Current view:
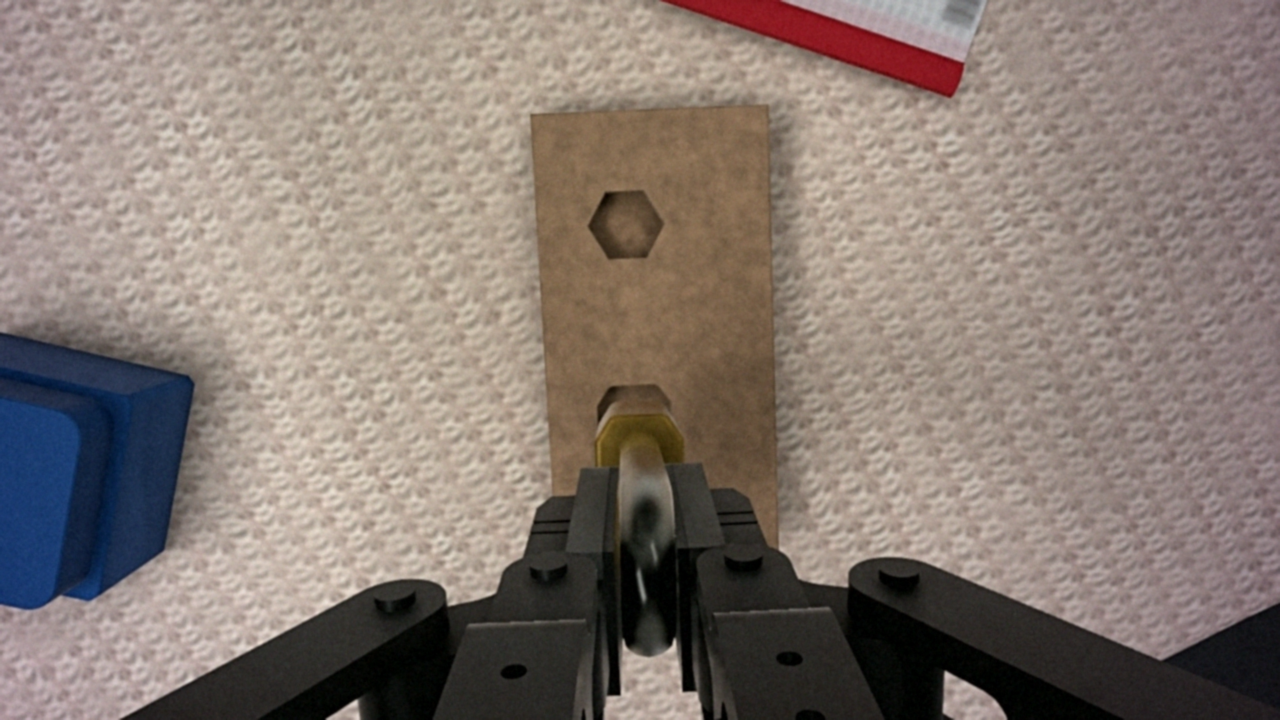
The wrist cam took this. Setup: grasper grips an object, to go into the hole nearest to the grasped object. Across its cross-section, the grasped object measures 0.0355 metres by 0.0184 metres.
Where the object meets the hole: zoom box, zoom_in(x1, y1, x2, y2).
zoom_in(330, 170, 880, 720)
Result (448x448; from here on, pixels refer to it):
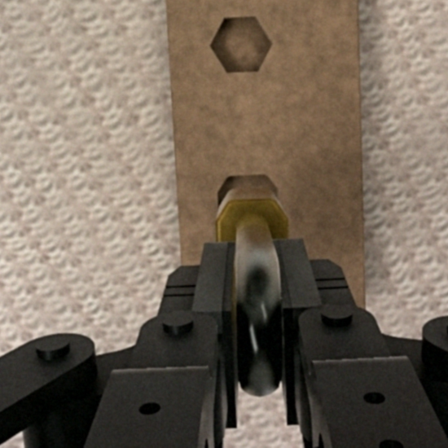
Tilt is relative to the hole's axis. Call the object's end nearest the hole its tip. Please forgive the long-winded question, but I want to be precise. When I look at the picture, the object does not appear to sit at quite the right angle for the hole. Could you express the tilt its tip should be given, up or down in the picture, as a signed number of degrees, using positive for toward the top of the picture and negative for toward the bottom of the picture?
+5.5°
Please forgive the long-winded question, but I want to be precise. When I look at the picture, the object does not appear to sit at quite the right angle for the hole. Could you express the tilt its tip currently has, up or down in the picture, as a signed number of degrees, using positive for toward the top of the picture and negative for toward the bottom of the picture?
-5.5°
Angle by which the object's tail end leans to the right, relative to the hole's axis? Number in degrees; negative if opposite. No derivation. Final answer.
-0.6
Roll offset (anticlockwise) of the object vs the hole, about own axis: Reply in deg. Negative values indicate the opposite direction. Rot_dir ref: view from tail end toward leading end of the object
-1.4
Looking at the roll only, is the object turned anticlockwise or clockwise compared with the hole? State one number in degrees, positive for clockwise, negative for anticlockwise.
1.4
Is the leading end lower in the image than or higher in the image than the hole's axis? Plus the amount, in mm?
higher, 4.6 mm
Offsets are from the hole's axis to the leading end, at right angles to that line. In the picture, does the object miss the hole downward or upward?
It misses upward in the picture.
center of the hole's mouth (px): (249, 228)
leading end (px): (251, 248)
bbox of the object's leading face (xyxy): [219, 187, 283, 308]
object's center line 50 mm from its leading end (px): (254, 286)
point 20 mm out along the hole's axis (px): (251, 243)
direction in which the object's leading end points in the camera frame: [-0.02, -0.04, 1.00]
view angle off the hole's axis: 13.7°
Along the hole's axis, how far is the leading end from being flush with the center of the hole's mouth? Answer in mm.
Hard to tell when looking along the axis: about 22 to 49 mm. A look from the side would settle it.
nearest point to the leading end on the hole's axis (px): (253, 263)
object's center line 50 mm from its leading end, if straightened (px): (257, 307)
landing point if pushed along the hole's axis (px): (247, 216)
